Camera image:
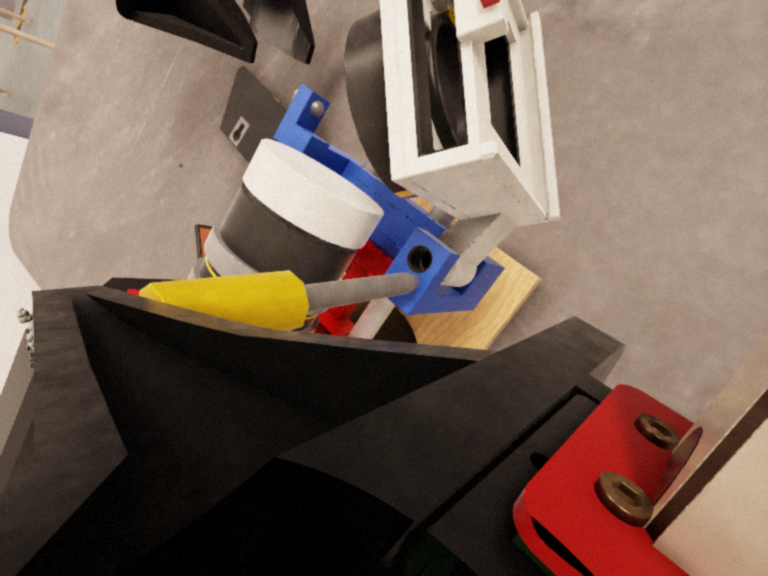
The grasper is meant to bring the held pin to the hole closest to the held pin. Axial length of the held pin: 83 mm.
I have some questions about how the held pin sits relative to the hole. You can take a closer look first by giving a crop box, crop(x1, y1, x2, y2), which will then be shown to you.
crop(350, 230, 480, 360)
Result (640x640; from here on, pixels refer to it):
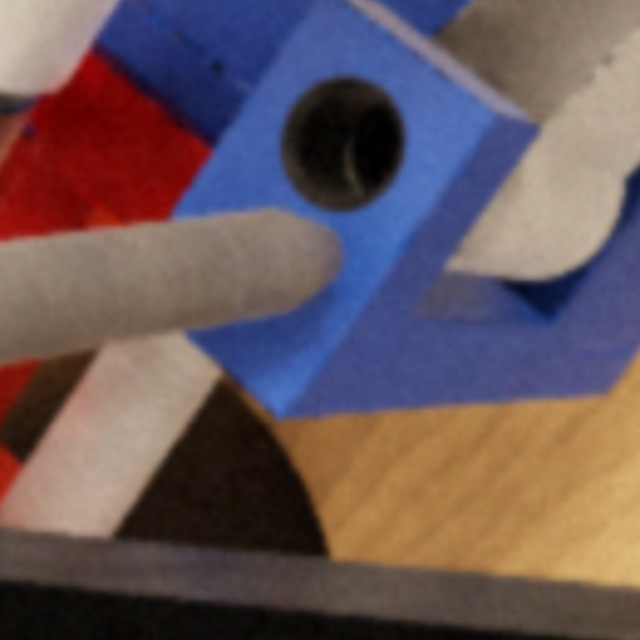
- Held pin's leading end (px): [321, 253]
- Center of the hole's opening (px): [342, 143]
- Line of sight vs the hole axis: 25°
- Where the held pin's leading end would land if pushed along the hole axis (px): [330, 254]
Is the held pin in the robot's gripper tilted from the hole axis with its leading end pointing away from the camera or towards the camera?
Towards
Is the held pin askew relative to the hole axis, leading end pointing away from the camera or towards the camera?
Towards
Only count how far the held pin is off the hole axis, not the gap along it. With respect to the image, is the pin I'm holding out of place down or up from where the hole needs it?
down
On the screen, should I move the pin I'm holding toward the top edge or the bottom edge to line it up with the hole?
top
